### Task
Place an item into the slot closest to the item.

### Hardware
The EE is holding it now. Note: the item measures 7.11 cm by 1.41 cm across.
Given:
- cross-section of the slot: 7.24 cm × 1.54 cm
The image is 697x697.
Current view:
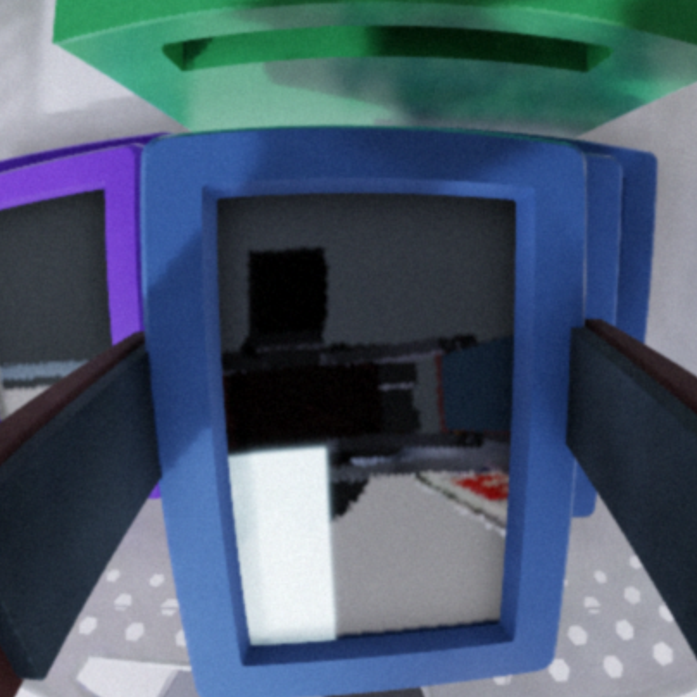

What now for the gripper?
Tilt the item's back end 4° to the far side, pivoting on its leading end. Twist it 6° counterclockwise, as seen from its back end. Shift the item 3 mm right. Then slide it straight in.
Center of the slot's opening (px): (388, 42)
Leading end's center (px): (368, 132)
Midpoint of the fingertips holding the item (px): (368, 365)
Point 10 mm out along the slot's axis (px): (388, 96)
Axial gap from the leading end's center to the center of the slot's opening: 16 mm
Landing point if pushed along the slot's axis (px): (368, 42)
